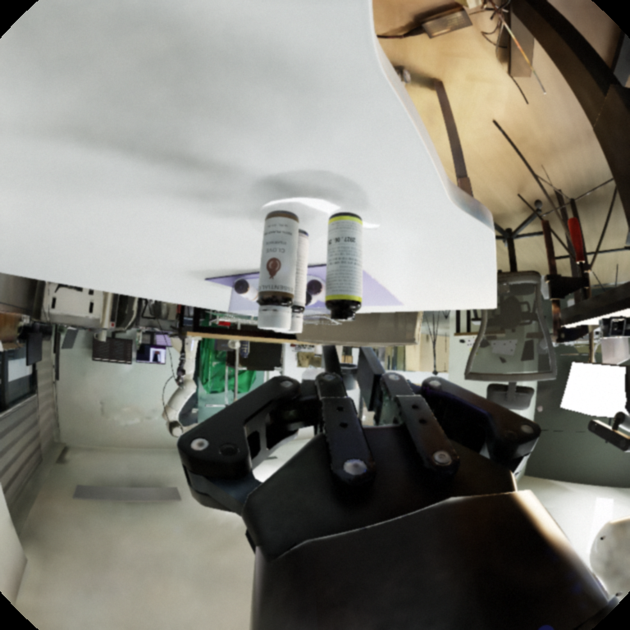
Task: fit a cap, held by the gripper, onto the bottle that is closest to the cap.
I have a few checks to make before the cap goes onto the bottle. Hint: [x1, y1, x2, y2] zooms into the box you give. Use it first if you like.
[280, 300, 380, 400]
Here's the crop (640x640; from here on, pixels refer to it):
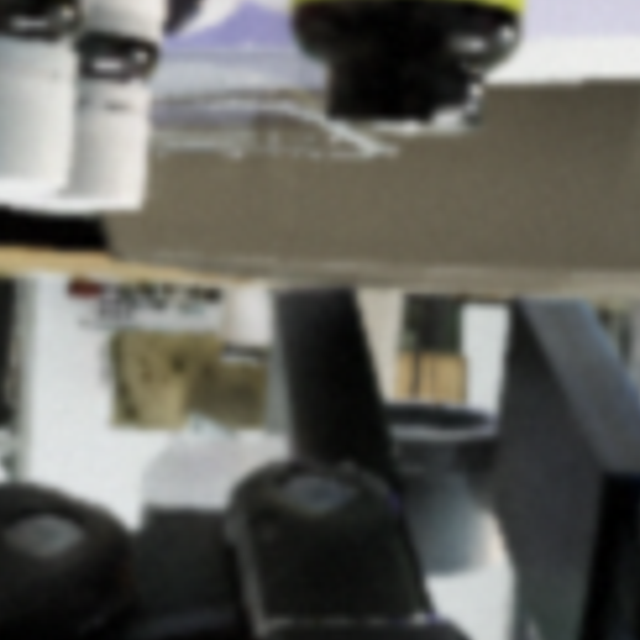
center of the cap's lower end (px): (408, 416)
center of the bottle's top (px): (403, 124)
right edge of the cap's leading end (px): (517, 421)
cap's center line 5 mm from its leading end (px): (405, 466)
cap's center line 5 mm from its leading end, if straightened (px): (405, 467)
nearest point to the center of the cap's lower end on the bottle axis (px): (391, 414)
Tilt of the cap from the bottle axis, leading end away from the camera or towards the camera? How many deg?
towards, 6 deg
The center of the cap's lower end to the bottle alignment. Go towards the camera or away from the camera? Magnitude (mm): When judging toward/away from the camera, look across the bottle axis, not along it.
Hard to tell from this view: probably between 11 mm towards and 10 mm away. I'd look again from closer, or from another side.
